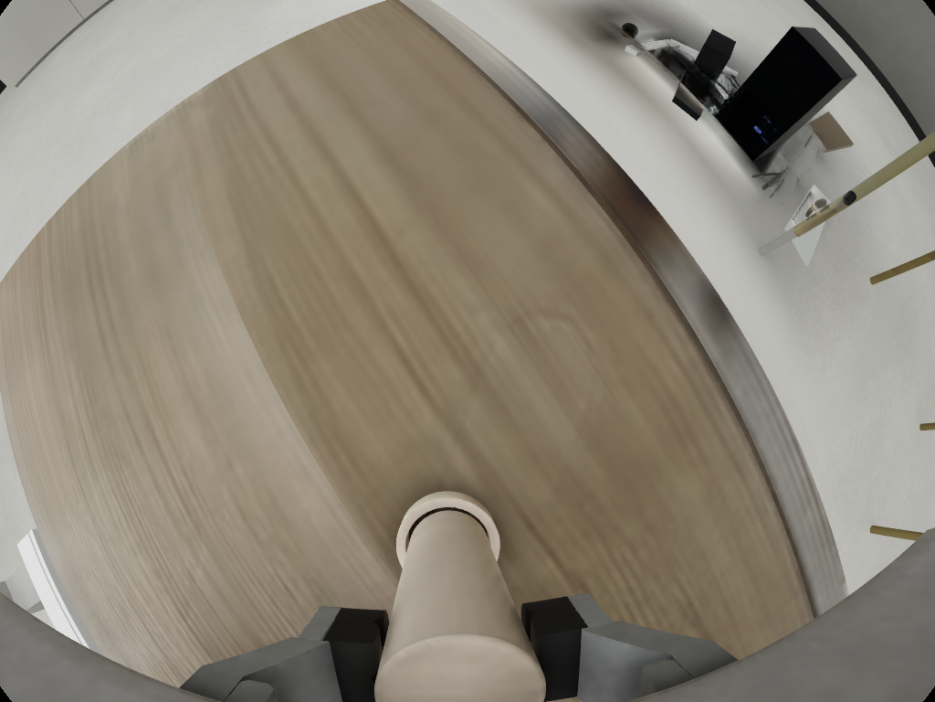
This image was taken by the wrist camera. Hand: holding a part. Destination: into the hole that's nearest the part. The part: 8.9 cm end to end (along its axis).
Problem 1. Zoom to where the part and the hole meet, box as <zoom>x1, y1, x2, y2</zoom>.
<zoom>320, 392, 630, 702</zoom>
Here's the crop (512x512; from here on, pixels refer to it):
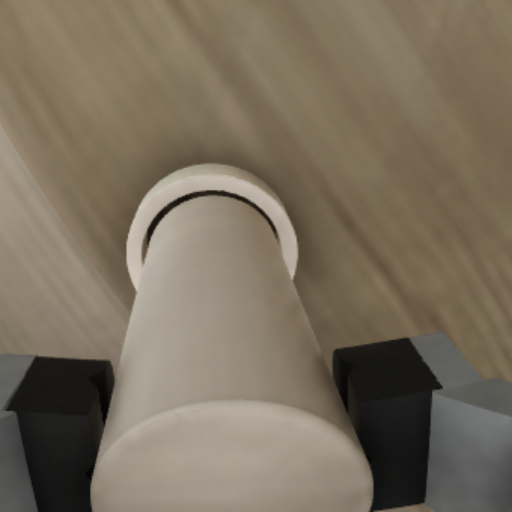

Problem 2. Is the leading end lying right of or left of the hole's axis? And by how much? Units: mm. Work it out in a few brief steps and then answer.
Leading end at (212, 255), hole at (211, 256)
Gap along the axis ≈ 4.1 mm
Pushed straight in, it lands at (212, 250)
Its miss has a component of 1.3 px right
Scale that way ≈ 4.31 px/mm
Offset = 1.3 / 4.31 = 0.3 mm
Answer: Right, 0.3 mm

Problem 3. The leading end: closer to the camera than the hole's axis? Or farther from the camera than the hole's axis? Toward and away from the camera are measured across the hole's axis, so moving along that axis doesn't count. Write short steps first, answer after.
Leading end at (212, 255), hole at (211, 256)
Gap along the axis ≈ 4.1 mm
Pushed straight in, it lands at (212, 250)
Its miss has a component of 6.6 px closer to the camera
Scale that way ≈ 3.94 px/mm
Offset = 6.6 / 3.94 = 1.7 mm
Answer: Closer

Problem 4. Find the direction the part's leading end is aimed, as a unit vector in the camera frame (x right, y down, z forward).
[-0.06, 0.15, 0.99]

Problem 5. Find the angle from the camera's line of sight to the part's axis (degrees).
19°

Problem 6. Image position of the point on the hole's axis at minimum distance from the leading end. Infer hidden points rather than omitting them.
(211, 262)

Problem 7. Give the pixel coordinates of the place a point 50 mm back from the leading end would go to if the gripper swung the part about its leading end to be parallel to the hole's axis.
(217, 353)
